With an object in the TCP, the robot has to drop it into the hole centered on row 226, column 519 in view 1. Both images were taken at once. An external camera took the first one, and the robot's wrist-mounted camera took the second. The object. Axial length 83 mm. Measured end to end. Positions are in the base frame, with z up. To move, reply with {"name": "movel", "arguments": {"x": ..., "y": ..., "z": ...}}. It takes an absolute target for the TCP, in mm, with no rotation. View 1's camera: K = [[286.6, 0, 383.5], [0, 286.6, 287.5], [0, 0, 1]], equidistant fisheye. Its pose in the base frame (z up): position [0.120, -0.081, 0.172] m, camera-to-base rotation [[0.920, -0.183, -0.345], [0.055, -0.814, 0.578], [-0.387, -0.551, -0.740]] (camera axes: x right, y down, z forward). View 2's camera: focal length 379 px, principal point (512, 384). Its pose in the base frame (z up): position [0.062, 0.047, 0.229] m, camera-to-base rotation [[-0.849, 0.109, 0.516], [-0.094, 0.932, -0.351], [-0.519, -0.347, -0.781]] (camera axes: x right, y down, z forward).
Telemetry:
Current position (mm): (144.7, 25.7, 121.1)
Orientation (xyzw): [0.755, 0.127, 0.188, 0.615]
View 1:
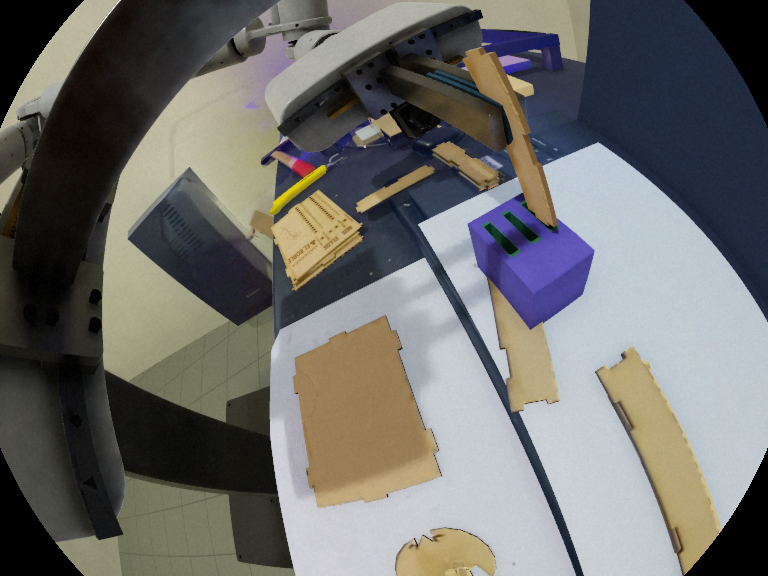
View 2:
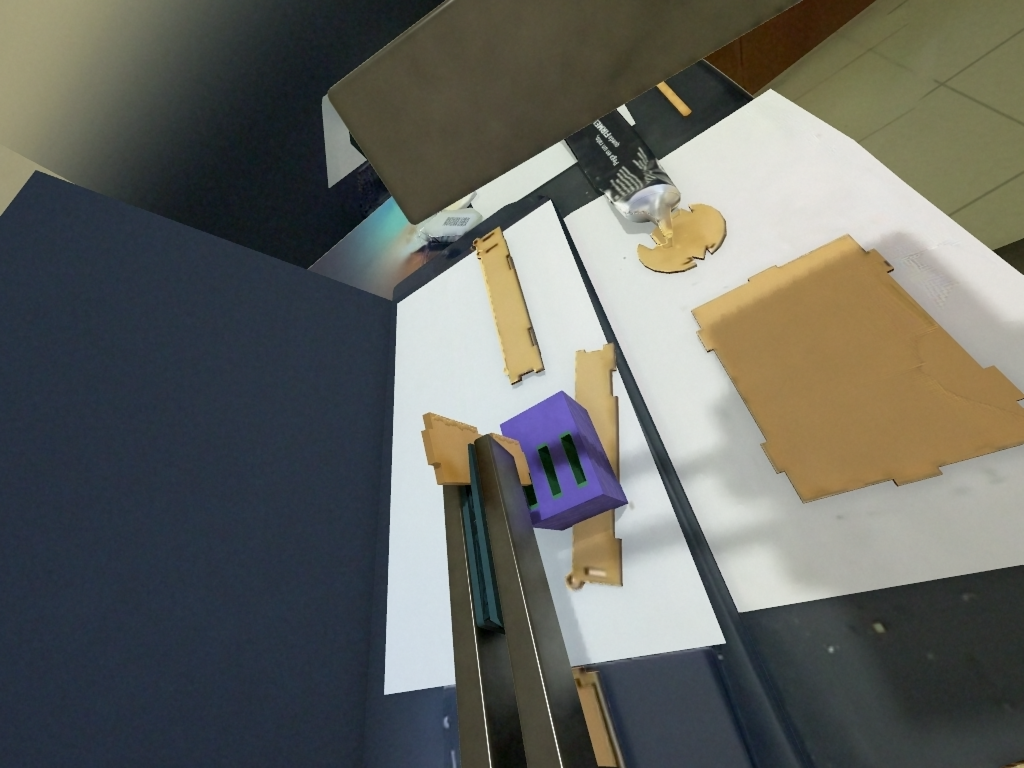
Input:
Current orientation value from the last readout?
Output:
[0.755, 0.127, 0.188, 0.615]
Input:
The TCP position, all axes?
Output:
(144.7, 25.7, 121.1)
